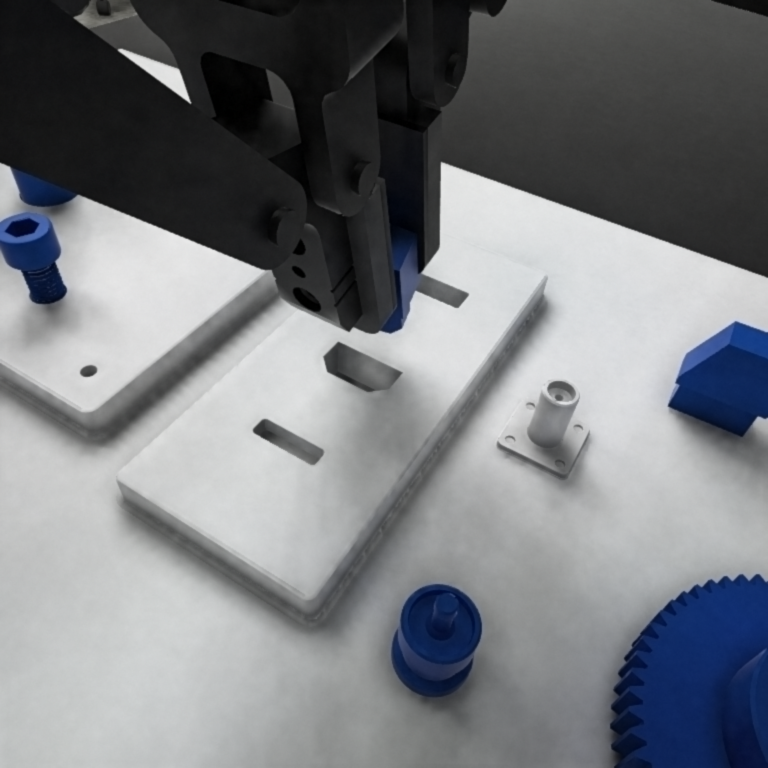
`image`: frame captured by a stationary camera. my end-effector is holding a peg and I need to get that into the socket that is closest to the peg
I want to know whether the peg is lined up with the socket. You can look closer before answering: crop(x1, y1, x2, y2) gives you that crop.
crop(250, 250, 400, 400)
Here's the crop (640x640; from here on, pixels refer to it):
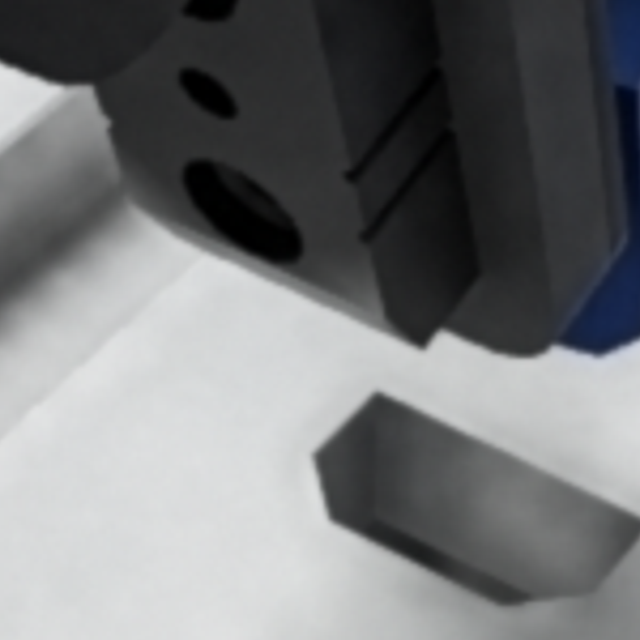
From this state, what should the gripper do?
Swing the peg's upper end 7° to the right and 11° away from the viewer, pivoting on its bottom. Move the peg 2.3 mm to the left and 7.8 mm toward the viewer. Then slide it straight in.
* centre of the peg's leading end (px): (519, 273)
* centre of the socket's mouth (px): (464, 506)
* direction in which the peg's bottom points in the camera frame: [0.07, 0.52, 0.85]
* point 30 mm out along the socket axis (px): (485, 76)
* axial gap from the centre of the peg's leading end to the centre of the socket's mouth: 10.8 mm
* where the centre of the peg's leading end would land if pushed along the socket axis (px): (510, 413)
